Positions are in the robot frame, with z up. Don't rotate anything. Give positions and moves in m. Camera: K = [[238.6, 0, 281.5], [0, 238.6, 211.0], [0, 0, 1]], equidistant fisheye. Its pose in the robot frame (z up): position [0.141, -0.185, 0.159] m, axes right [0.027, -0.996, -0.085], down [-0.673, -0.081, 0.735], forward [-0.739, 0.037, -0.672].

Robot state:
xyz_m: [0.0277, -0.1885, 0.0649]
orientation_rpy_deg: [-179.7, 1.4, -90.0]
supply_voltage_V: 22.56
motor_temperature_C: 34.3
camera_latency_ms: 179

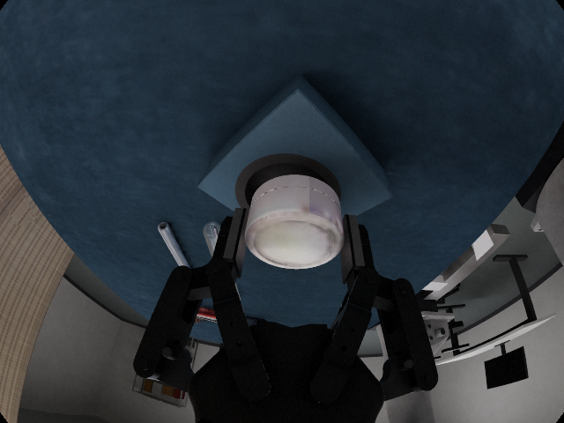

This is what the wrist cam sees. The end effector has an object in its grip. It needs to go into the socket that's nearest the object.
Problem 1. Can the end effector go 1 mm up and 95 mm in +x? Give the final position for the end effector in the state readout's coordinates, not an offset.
[0.1227, -0.1885, 0.0659]
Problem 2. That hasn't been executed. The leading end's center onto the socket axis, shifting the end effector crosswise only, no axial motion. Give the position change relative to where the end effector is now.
[-0.0062, 0.0063, 0.0000]
